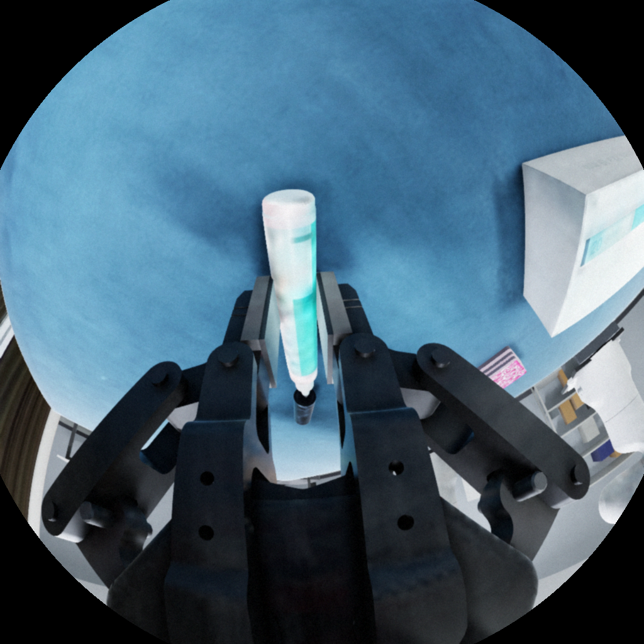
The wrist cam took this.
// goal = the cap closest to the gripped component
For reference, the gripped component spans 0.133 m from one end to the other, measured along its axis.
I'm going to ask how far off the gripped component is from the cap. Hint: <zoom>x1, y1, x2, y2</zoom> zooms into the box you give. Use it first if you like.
<zoom>240, 360, 340, 460</zoom>
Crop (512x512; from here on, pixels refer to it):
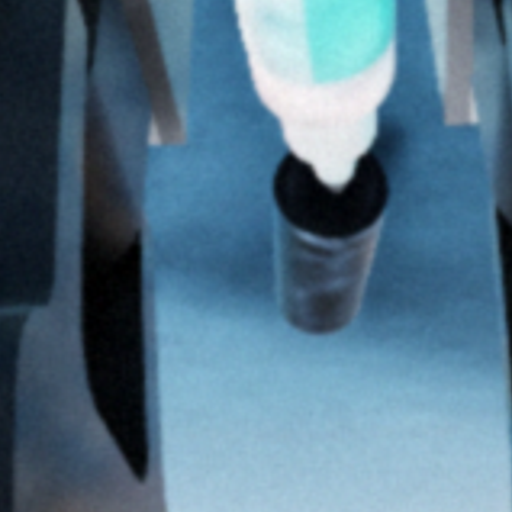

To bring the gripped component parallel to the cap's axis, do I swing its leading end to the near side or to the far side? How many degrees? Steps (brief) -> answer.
If it were straight, the gripped component would be seen about 27° from end-on
It's seen about 25° from end-on
Its rear end leans 27 - 25 = 2° to the near side, so its leading end points to the far side
So: Near side, 2°

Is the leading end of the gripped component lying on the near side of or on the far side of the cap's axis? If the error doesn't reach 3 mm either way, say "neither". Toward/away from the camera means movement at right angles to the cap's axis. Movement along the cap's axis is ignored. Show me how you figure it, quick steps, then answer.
Leading end at (336, 186), cap at (331, 186)
Gap along the axis ≈ 4.6 mm
Pushed straight in, it lands at (335, 201)
Its miss has a component of 13.9 px to the near side
Scale that way ≈ 6.3 px/mm
Offset = 13.9 / 6.3 = 2.2 mm
So: neither

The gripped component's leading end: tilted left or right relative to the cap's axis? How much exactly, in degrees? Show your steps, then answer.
Leading end at (336, 186)
30 mm back along its center line: (324, 76)
If it were straight, that would be at (351, 69)
The difference has a component of 25.9 px left
At about 8.62 px/mm, that's 25.9 / 8.62 = 3.0 mm
Its rear end leans asin(3.0 / 30) = 6° that way, so its leading end points right
So: Right, 6°

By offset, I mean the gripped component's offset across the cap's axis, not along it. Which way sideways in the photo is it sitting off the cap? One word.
right

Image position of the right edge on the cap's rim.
(375, 191)

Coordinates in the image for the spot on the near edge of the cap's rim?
(326, 226)

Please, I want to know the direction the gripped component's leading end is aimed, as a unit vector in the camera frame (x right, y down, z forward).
[-0.01, 0.68, 0.74]

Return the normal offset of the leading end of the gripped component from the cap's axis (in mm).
2.3 mm
